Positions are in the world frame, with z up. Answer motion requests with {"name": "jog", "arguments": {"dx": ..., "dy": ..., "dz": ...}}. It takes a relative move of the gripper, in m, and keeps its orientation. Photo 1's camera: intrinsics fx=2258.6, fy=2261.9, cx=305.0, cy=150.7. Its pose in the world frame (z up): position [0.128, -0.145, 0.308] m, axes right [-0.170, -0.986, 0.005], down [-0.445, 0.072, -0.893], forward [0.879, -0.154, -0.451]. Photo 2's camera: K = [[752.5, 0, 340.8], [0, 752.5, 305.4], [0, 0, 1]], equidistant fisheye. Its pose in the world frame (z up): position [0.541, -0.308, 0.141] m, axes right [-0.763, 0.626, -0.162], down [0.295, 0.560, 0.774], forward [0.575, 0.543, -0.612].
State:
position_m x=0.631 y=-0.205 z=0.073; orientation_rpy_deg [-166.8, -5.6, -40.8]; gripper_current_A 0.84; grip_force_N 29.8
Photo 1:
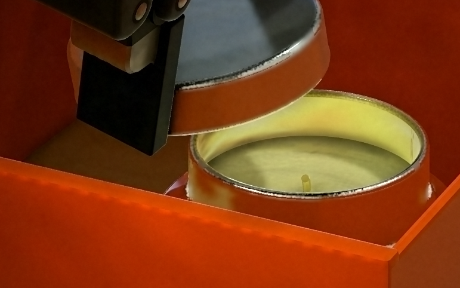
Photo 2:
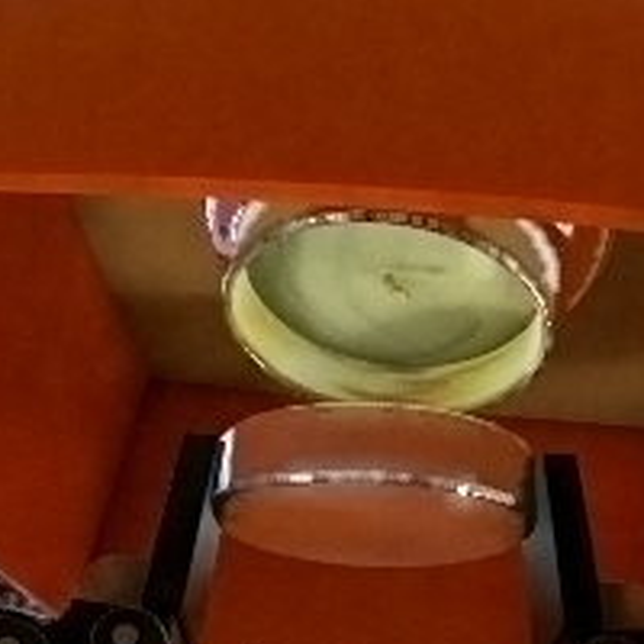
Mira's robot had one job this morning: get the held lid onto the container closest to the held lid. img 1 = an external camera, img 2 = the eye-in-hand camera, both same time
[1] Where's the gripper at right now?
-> x=0.631 y=-0.205 z=0.073
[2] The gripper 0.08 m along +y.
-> {"name": "jog", "arguments": {"dx": 0.000, "dy": 0.080, "dz": 0.000}}
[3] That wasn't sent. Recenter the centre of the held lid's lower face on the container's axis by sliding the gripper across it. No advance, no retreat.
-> {"name": "jog", "arguments": {"dx": -0.018, "dy": -0.023, "dz": 0.000}}
